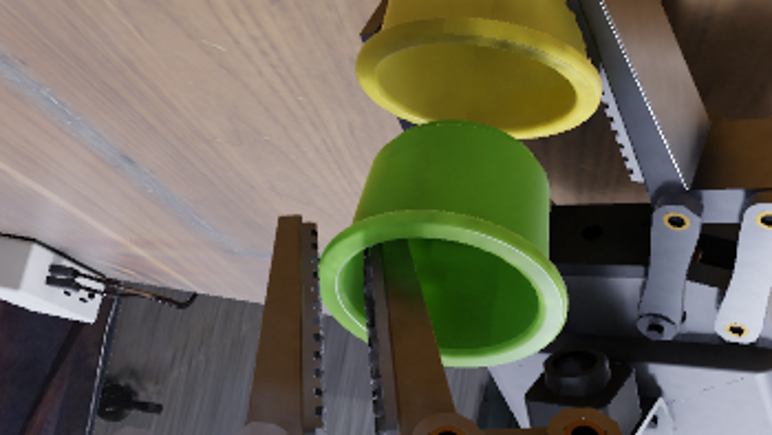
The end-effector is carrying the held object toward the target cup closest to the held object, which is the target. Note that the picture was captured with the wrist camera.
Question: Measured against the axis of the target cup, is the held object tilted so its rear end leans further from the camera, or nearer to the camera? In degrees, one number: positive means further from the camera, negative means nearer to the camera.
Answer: -24
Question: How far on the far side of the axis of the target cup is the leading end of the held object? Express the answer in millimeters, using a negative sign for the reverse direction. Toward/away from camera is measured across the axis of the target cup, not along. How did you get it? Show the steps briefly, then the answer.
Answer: Leading end at (459, 178), target cup at (473, 92)
Gap along the axis ≈ 19.8 mm
Pushed straight in, it lands at (473, 96)
Its miss has a component of 3.3 px further from the camera
Scale that way ≈ 1.81 px/mm
Offset = 3.3 / 1.81 = 1.8 mm
Answer: 1.8
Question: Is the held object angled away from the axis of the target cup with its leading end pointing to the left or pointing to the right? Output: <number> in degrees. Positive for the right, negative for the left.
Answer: 0
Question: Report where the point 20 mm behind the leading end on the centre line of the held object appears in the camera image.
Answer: (446, 247)
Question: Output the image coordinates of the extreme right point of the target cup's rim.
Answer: (575, 107)
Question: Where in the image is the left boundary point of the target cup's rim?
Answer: (374, 79)
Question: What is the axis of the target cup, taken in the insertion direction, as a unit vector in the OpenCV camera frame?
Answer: [0.20, -0.96, 0.19]
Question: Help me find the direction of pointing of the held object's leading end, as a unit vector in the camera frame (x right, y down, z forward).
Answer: [0.24, -0.79, 0.57]
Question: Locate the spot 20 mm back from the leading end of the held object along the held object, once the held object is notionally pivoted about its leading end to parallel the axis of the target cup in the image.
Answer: (444, 263)
